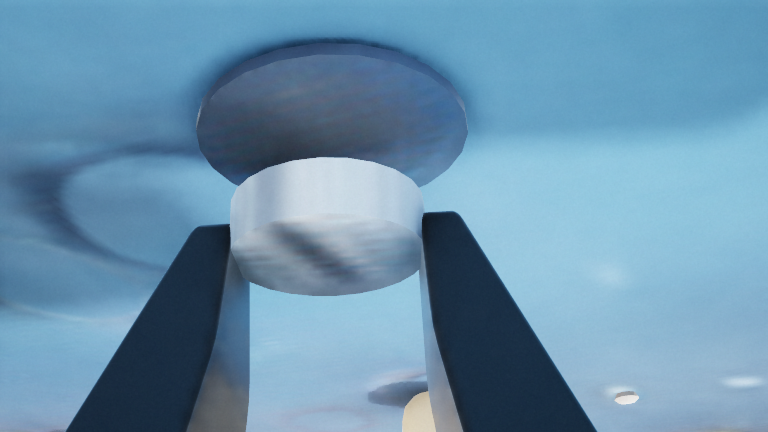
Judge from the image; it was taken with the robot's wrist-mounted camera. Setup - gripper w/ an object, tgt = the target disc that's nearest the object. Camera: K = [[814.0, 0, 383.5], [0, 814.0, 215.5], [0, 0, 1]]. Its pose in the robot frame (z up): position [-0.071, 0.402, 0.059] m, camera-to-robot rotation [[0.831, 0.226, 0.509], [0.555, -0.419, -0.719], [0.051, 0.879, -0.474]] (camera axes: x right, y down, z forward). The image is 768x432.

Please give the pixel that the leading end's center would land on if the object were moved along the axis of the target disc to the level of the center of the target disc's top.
(326,133)
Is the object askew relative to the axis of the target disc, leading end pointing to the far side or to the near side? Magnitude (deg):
1° to the near side
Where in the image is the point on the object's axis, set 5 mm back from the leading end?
(329,251)
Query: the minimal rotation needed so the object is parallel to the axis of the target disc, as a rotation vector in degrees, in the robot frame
[-1, 0, 0]
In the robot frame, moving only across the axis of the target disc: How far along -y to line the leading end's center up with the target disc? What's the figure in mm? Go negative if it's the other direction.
1
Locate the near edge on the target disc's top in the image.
(331,54)
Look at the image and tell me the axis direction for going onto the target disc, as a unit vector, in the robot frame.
[0.00, 0.00, -1.00]
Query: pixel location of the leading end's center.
(328,207)
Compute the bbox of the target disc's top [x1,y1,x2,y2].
[196, 55, 467, 206]
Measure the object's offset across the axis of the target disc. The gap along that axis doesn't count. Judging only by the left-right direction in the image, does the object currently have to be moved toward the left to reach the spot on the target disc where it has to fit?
No
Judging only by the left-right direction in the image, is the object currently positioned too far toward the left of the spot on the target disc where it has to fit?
Yes
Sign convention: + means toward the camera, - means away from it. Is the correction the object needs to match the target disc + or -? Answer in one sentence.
The correction is -.
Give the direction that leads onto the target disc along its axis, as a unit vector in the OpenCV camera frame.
[-0.05, -0.88, 0.47]
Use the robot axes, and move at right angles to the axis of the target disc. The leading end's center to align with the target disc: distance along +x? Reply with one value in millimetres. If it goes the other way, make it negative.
1
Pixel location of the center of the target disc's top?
(333,141)
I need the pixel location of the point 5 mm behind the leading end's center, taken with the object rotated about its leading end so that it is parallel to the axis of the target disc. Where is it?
(329,250)
